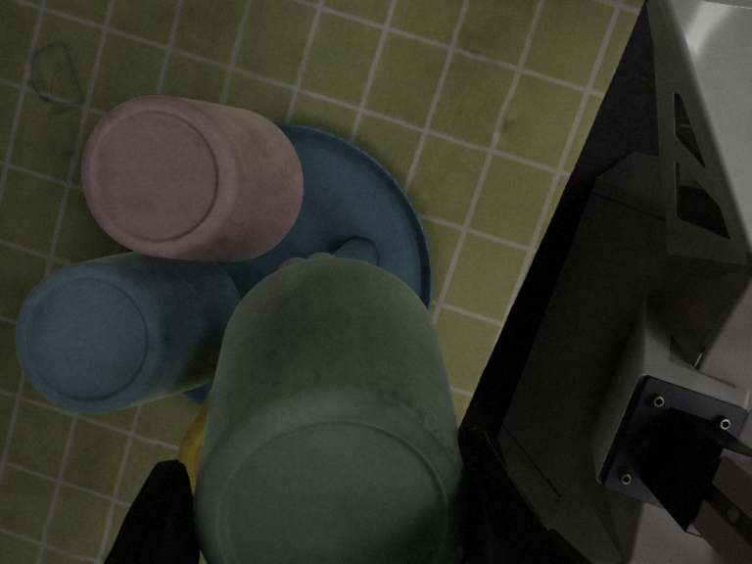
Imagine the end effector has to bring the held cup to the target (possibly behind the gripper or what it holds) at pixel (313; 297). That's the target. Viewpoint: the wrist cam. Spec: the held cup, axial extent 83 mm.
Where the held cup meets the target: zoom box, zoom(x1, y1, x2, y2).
zoom(110, 164, 510, 564)
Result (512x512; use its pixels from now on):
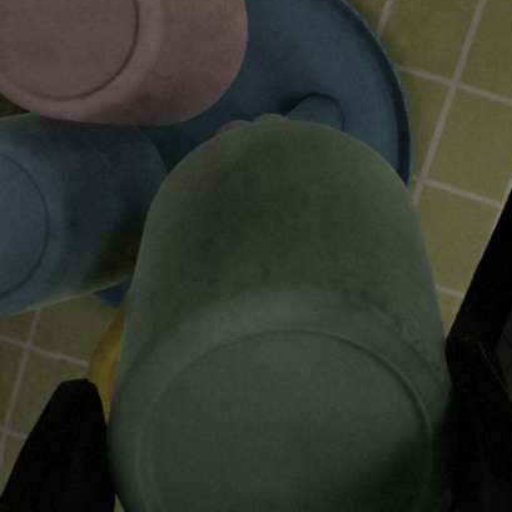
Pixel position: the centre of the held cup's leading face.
(284, 256)
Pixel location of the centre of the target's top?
(260, 171)
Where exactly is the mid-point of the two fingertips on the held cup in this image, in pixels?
(284, 387)
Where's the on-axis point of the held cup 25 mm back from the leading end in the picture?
(284, 298)
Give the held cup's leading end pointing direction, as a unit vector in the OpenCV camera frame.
[-0.07, -0.25, 0.97]
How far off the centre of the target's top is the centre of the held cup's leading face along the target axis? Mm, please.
Hard to tell from nearly end-on: roughly 0 to 17 mm. A look from the side would help.
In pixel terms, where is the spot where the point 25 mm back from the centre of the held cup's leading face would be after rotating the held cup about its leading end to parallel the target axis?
(270, 285)
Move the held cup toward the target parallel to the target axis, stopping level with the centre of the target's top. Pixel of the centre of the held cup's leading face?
(290, 245)
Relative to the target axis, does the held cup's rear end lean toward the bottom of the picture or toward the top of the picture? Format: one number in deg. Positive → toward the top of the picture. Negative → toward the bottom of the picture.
-7.3
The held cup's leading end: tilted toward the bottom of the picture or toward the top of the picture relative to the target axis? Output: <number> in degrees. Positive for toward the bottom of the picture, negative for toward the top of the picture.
-7.3
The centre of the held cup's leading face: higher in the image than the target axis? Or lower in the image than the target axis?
Lower
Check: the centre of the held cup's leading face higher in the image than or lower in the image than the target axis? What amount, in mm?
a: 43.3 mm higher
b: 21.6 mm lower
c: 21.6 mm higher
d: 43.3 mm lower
b
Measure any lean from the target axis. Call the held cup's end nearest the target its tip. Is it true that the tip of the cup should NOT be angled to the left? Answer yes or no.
yes
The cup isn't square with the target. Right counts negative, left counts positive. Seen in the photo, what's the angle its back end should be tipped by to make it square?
7.5°
